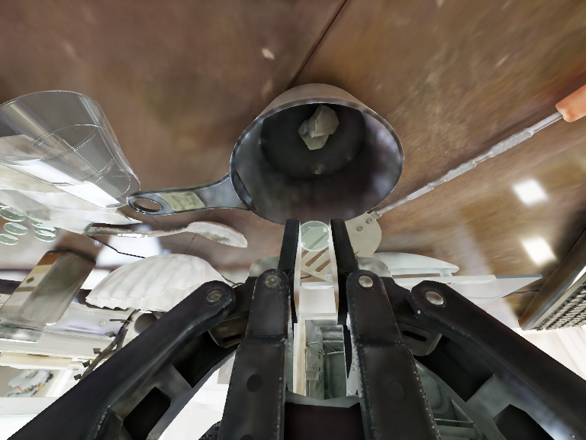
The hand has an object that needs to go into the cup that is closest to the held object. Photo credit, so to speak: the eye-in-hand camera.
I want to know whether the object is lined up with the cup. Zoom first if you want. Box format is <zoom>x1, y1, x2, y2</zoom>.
<zoom>180, 0, 510, 330</zoom>
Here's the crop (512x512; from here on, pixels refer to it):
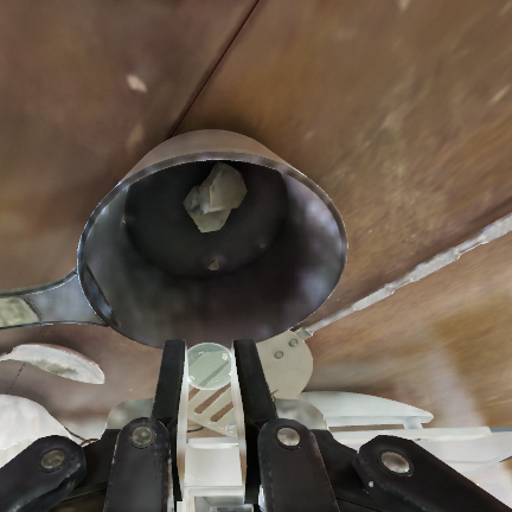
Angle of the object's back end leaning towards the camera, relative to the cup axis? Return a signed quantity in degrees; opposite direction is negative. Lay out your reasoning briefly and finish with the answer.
If it were straight, the object would be seen about 57° from end-on
It's seen about 42° from end-on
Its back end leans 57 - 42 = 15° nearer to the camera, so its leading end points further from the camera
Answer: 15
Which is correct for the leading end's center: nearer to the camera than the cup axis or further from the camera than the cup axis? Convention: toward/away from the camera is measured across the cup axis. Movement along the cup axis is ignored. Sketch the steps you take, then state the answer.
Leading end at [208, 360], cup at [207, 285]
Gap along the axis ≈ 20.5 mm
Pushed straight in, it lands at [207, 315]
Its miss has a component of 30.4 px further from the camera
Scale that way ≈ 1.91 px/mm
Offset = 30.4 / 1.91 = 15.9 mm
Answer: Further
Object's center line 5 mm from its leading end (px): [208, 370]
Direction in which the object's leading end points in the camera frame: [0.06, -0.62, 0.78]
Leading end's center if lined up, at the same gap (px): [208, 331]
